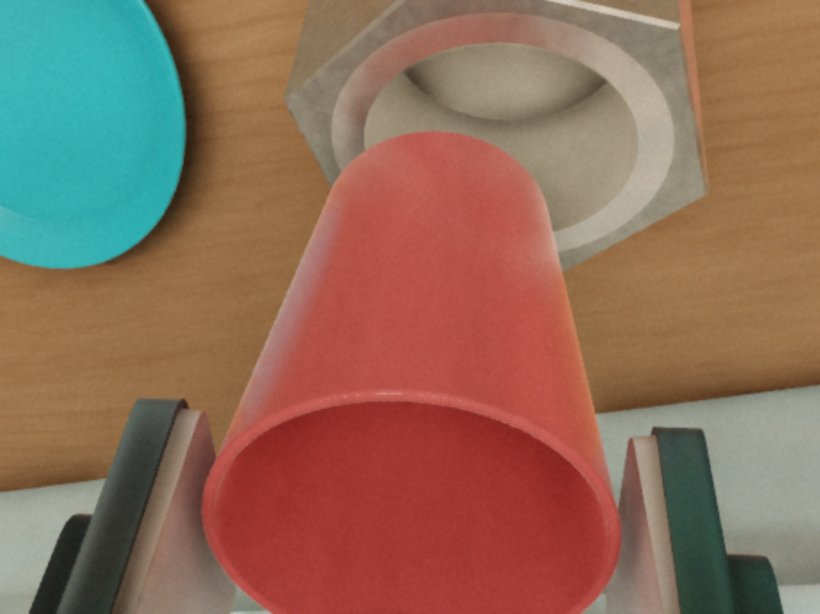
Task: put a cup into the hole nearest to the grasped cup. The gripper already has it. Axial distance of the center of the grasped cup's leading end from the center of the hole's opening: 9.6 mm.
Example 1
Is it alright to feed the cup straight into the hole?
No. Tilt the cup's rear end 13° farther from the camera, pivoting on its leading end. Move the cup 7.6 mm right and 6.4 mm closer to the camera. Then slide it straight in.
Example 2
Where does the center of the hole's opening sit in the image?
[498, 150]
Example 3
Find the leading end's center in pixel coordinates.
[436, 226]
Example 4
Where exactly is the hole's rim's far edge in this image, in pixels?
[487, 237]
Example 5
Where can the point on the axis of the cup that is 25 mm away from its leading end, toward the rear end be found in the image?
[425, 348]
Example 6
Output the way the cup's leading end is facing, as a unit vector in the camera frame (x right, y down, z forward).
[0.10, -0.62, 0.78]
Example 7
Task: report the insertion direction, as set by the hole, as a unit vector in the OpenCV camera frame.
[0.13, -0.78, 0.62]
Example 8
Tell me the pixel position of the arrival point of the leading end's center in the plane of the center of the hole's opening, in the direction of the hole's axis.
[442, 176]
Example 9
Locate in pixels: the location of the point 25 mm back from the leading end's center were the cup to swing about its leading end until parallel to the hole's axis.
[418, 378]
